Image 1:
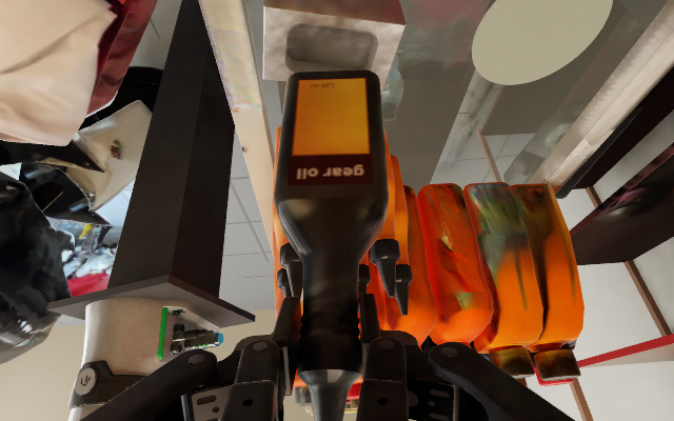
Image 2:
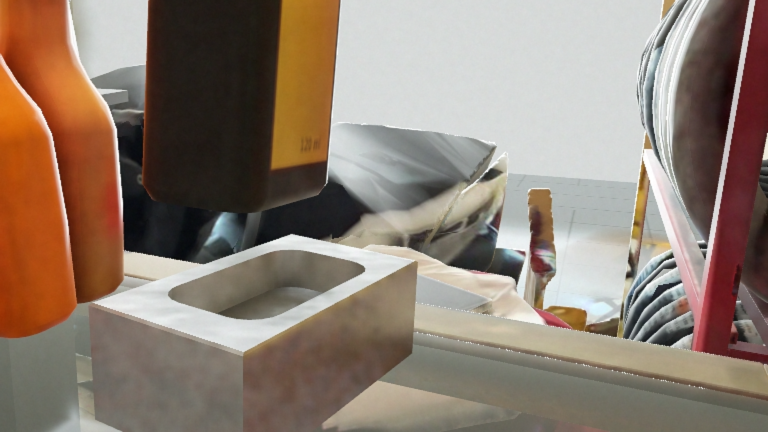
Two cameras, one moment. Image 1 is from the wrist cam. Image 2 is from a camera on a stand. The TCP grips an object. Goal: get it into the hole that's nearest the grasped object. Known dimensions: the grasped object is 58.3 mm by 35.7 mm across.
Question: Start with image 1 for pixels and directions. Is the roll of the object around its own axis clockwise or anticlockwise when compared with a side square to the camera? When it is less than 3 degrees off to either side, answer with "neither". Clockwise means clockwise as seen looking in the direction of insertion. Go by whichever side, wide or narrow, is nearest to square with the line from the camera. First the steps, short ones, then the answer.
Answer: Across its leading end, its midline runs from [291, 92] to [376, 89]
Square to the camera, that would run from [290, 90] to [376, 91]
So it's rolled about 4° anticlockwise
So: anticlockwise
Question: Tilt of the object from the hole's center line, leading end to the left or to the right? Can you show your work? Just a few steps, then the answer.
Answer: Leading end at [333, 91]
50 mm back along its center line: [332, 148]
If it were straight, that would be at [339, 149]
The difference has a component of 6.9 px to the left
At about 1.74 px/mm, that's 6.9 / 1.74 = 4.0 mm
Its rear end leans asin(4.0 / 50) = 5° that way, so its leading end points to the right
So: right
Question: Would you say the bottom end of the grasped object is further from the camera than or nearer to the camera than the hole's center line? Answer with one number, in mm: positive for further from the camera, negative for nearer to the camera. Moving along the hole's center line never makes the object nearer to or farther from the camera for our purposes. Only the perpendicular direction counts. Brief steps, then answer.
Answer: Image 1: leading end at [333, 91], hole at [331, 53]
Image 2: leading end at [242, 195], hole at [273, 279]
Let g be the gap along the axis, d the offset away from image 1's camera, and s the offset to the right in image 1
s ≈ -0.9 mm
In image 1 it looks 22.5 mm out along the axis: 0.58 g + 0.81 d = 22.5
In image 2 it looks 24.4 mm out along the axis: 0.94 g + 0.13 d - 0.3 s = 24.4
Solving: g = 24.2 mm, d = 10.4 mm
So: +10.4
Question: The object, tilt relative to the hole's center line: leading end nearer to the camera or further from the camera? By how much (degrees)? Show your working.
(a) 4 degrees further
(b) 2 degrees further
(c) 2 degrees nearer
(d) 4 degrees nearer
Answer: If it were straight, the object would be seen about 41° from end-on
It's seen about 39° from end-on
Its rear end leans 41 - 39 = 2° nearer to the camera, so its leading end points further from the camera
So: b
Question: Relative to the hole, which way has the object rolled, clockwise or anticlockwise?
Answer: anticlockwise
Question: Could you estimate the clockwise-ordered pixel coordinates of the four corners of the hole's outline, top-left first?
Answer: [287, 21], [381, 33], [367, 80], [284, 72]
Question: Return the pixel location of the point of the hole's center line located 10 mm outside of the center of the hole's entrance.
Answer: [332, 63]
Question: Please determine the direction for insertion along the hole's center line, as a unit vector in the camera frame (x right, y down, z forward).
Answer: [-0.08, -0.85, 0.53]
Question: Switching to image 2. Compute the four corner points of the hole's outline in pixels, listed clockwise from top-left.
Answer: [152, 294], [285, 246], [377, 266], [257, 326]
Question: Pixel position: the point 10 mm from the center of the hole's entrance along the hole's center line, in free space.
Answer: [274, 247]
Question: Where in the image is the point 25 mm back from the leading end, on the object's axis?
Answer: [247, 109]
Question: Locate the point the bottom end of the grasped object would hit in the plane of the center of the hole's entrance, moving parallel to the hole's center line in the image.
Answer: [242, 274]
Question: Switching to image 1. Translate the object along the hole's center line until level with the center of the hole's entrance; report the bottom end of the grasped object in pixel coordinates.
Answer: [331, 67]
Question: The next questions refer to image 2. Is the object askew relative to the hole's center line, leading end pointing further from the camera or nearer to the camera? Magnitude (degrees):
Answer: 3 degrees nearer
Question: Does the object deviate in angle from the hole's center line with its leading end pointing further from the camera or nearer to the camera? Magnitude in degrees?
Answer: 3 degrees nearer
